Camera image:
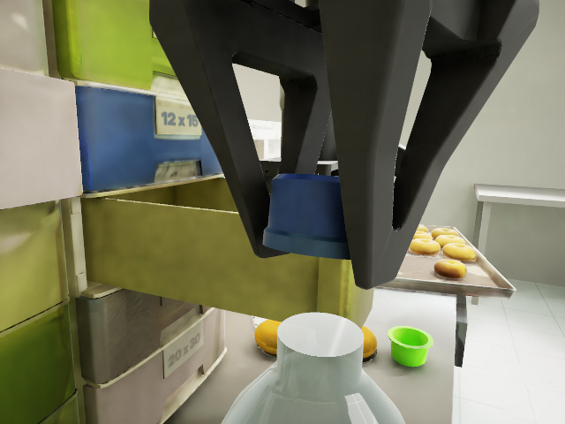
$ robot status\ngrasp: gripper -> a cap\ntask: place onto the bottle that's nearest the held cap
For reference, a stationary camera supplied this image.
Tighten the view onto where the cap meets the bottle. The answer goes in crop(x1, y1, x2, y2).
crop(140, 104, 460, 424)
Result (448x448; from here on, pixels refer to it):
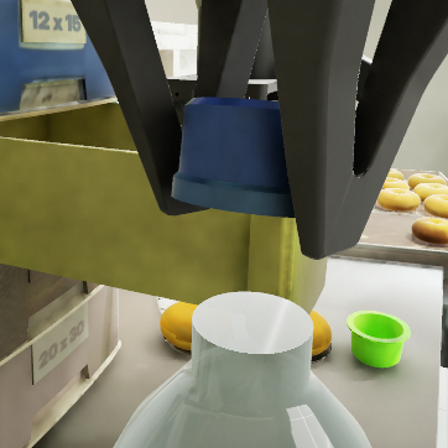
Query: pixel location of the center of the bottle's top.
[252, 319]
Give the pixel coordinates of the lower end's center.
[256, 202]
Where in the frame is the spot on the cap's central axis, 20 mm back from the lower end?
[266, 106]
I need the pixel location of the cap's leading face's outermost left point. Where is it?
[172, 193]
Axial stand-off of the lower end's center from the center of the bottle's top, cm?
2.64 cm
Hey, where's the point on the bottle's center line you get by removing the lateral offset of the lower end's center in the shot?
[257, 202]
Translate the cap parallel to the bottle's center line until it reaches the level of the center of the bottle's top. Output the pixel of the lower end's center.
[251, 320]
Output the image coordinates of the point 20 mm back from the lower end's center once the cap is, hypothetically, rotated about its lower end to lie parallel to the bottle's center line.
[261, 106]
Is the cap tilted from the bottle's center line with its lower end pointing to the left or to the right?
Left
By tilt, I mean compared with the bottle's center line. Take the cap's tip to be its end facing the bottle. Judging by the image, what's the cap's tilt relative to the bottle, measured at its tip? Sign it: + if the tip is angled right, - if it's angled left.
-3°
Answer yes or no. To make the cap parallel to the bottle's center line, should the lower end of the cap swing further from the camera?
Yes
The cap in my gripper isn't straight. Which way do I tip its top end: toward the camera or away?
Toward the camera.
